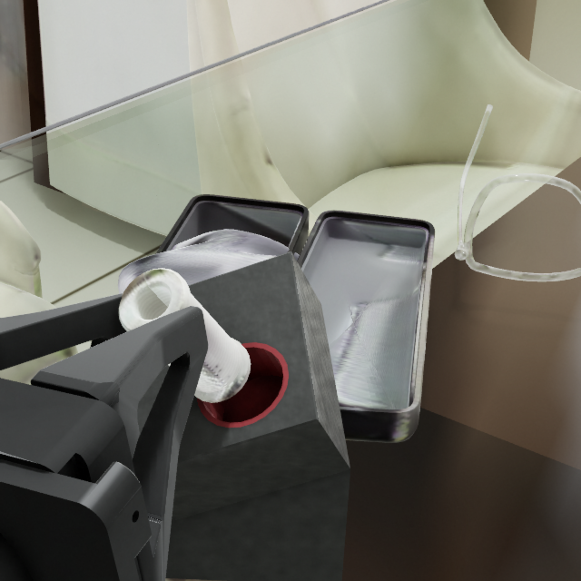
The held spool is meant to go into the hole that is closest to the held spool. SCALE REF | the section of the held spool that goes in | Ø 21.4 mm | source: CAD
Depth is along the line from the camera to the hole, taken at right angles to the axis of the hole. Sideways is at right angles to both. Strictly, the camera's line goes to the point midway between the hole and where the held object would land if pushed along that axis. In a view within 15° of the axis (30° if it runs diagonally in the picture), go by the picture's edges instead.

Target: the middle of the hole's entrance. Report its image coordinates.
(242, 384)
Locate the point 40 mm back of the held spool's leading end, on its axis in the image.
(164, 316)
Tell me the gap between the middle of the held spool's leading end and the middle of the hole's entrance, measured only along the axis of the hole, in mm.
3.2 mm
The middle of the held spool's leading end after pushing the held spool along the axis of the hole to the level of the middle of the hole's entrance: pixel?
(223, 377)
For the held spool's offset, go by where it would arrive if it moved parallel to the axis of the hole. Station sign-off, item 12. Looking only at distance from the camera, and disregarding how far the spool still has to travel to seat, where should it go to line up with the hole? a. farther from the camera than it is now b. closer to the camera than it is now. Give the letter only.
b
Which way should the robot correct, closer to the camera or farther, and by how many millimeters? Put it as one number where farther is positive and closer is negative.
-6.7 mm
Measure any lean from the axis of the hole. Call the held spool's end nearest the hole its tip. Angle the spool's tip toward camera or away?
toward
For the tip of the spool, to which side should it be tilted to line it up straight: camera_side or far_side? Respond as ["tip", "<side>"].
["tip", "camera_side"]
